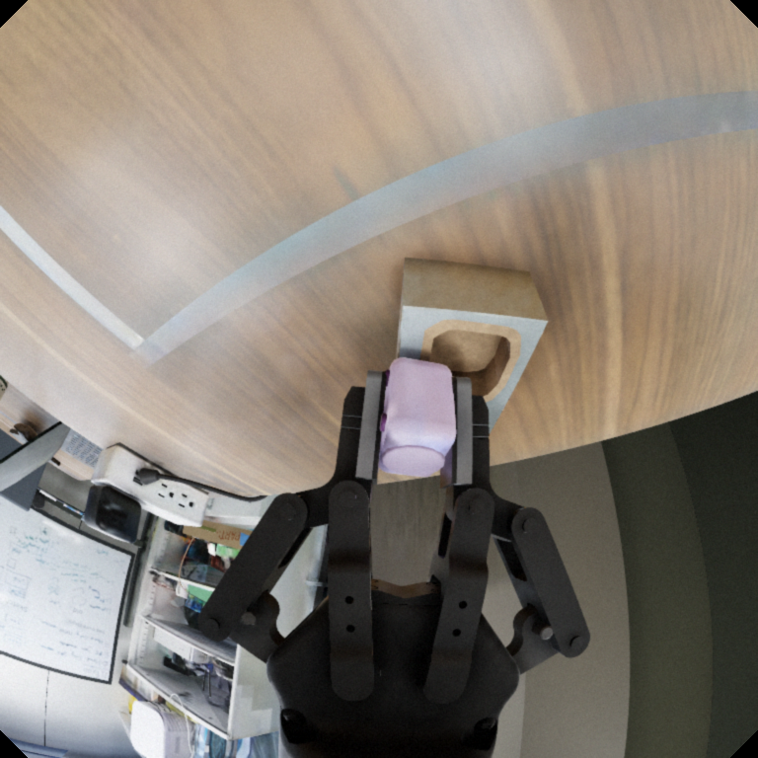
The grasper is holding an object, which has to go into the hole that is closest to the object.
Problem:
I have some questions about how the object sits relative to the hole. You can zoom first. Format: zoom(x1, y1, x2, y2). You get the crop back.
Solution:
zoom(240, 180, 580, 520)
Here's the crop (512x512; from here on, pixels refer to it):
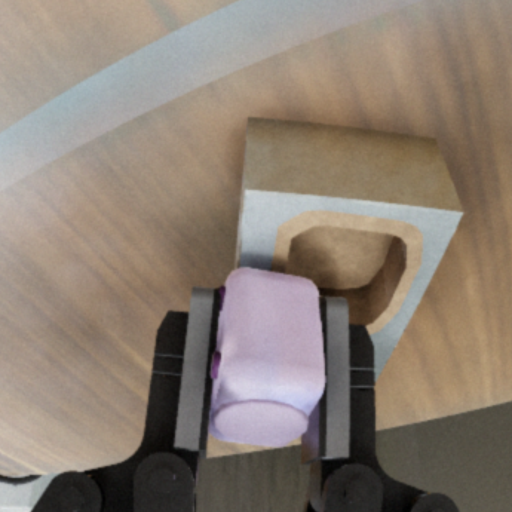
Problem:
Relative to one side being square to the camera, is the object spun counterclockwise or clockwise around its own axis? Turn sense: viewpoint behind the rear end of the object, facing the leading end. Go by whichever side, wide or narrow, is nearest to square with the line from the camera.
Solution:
clockwise
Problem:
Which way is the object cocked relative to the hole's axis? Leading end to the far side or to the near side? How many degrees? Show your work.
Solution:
If it were straight, the object would be seen about 53° from end-on
It's seen about 51° from end-on
Its rear end leans 53 - 51 = 2° to the near side, so its leading end points to the far side
So: 2° to the far side
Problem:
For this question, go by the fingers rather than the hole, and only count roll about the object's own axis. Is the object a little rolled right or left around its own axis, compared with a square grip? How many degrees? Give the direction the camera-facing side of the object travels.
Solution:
6° right
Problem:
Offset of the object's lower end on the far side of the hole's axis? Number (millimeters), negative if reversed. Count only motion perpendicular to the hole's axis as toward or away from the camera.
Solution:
1.7
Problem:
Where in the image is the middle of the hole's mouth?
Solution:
(341, 283)
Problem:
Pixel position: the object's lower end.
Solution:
(262, 306)
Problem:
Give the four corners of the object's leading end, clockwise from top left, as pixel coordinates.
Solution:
(234, 261), (316, 273), (286, 344), (216, 335)
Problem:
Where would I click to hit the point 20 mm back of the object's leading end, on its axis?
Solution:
(262, 374)
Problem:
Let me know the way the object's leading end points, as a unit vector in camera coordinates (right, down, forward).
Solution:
[0.07, -0.77, 0.63]
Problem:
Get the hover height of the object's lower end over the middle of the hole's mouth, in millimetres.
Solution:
5.1
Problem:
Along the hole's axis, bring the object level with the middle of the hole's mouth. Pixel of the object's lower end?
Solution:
(263, 290)
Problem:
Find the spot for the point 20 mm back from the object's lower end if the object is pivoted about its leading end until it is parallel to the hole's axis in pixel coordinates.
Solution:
(261, 375)
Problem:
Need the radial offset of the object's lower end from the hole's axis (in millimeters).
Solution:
20.3
